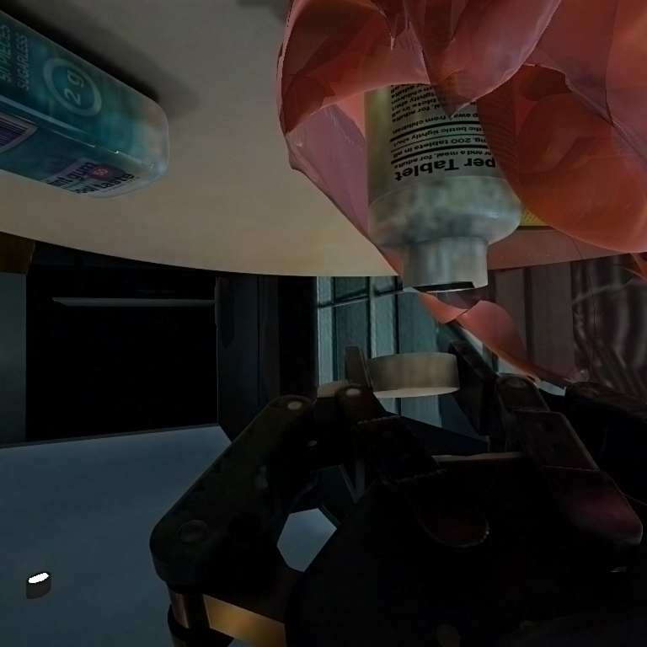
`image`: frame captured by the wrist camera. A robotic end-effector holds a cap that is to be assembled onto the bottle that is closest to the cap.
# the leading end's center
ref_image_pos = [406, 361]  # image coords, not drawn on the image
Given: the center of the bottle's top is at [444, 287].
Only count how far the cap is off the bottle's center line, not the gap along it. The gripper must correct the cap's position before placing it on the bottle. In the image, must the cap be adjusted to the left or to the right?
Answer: To the right

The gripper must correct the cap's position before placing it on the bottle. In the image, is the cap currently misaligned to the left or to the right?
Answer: To the left

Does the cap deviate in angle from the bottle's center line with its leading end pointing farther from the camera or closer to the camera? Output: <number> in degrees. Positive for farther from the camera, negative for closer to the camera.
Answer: 12

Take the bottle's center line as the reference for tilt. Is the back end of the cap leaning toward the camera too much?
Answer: Yes

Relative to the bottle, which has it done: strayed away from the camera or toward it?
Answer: away

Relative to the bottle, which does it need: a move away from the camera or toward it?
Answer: toward

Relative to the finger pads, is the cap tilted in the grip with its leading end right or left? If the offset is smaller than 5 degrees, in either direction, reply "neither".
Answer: neither

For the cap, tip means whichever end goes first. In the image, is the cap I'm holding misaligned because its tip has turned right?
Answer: No

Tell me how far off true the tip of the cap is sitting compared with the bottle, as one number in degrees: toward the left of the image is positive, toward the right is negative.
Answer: 4°
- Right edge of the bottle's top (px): [487, 284]
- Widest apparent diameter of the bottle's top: 85 px
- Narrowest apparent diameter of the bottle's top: 10 px
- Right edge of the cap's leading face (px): [456, 357]
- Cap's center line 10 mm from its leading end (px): [408, 386]
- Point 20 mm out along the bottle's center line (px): [446, 340]
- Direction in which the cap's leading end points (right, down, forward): [-0.05, -0.96, 0.27]
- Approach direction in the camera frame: [-0.04, -1.00, 0.04]
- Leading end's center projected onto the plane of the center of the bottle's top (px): [403, 292]
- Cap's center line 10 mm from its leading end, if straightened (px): [407, 386]
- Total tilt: 13 degrees
